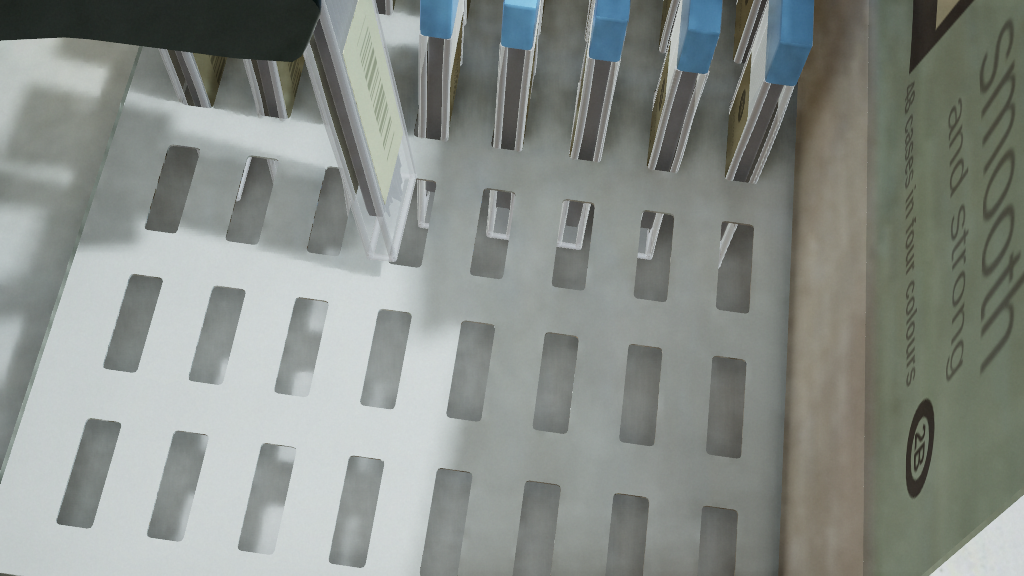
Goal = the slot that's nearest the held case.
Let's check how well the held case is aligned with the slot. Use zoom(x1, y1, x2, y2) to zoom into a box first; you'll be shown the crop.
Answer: zoom(100, 0, 610, 510)
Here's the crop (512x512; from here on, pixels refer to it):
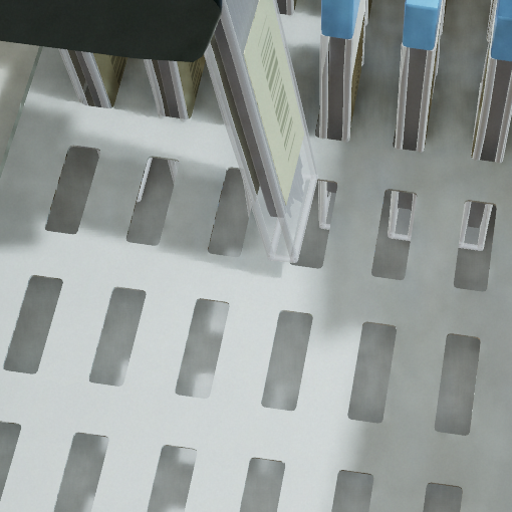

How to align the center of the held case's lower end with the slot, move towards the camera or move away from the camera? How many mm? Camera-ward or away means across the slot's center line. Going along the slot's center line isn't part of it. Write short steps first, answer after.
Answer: Lower end at [293, 218], slot at [314, 222]
Gap along the axis ≈ 5.2 mm
Pushed straight in, it lands at [294, 233]
Its miss has a component of 9.9 px towards the camera
Scale that way ≈ 5.06 px/mm
Offset = 9.9 / 5.06 = 2.0 mm
So: Away, 2.0 mm

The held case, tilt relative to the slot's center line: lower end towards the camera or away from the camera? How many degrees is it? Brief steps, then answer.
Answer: If it were straight, the held case would be seen about 30° from end-on
It's seen about 35° from end-on
Its top leans 35 - 30 = 5° away from the camera, so its lower end points towards the camera
So: Towards, 5°
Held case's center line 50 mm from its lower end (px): [237, 12]
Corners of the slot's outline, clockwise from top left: [305, 176], [339, 181], [322, 269], [288, 265]
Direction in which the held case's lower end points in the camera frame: [0.08, 0.51, 0.86]
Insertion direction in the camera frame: [-0.05, 0.45, 0.89]
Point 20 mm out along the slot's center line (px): [311, 160]
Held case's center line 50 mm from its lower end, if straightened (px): [281, 32]
